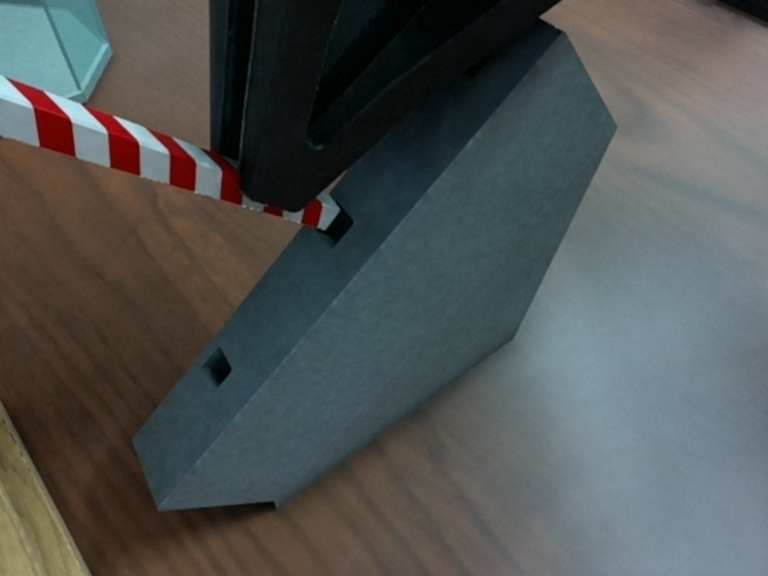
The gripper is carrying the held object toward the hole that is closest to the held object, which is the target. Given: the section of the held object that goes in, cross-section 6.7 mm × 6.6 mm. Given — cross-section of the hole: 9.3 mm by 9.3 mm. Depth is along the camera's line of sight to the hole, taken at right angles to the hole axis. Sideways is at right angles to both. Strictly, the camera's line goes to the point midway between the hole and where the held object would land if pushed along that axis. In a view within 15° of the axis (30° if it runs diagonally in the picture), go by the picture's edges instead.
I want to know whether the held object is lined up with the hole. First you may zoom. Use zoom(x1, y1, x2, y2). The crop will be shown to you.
zoom(280, 150, 380, 250)
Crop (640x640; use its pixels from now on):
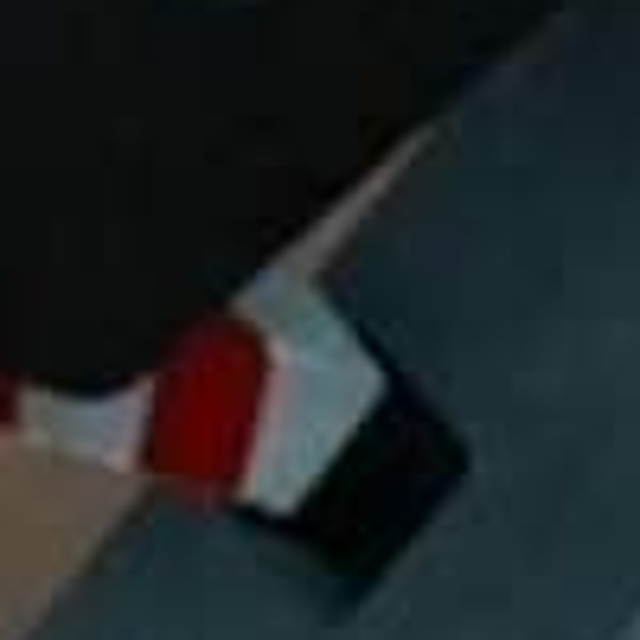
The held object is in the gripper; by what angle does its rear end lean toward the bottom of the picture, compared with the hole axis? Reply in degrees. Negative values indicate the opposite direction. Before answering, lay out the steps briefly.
Leading end at x=302, y=398
10 mm back along its center line: x=105, y=334
If it were straight, that would be at x=119, y=304
The difference has a component of 33.0 px toward the bottom of the picture
At about 28.66 px/mm, that's 33.0 / 28.66 = 1.2 mm
Its rear end leans asin(1.2 / 10) = 7° that way, so its leading end points toward the top of the picture
=> 7
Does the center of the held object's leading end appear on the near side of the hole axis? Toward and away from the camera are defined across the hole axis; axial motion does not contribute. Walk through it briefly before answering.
Leading end at x=302, y=398, hole at x=344, y=481
Gap along the axis ≈ 6.1 mm
Pushed straight in, it lands at x=403, y=451
Its miss has a component of 38.7 px to the near side
Scale that way ≈ 18.87 px/mm
Offset = 38.7 / 18.87 = 2.1 mm
=> yes
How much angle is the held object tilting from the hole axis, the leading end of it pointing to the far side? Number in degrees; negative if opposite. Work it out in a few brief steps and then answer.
If it were straight, the held object would be seen about 45° from end-on
It's seen about 46° from end-on
Its rear end leans 46 - 45 = 1° to the far side, so its leading end points to the near side
=> -1
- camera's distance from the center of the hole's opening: 14.8 cm
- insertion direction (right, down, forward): [0.56, 0.23, 0.80]
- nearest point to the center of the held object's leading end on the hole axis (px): x=242, y=430
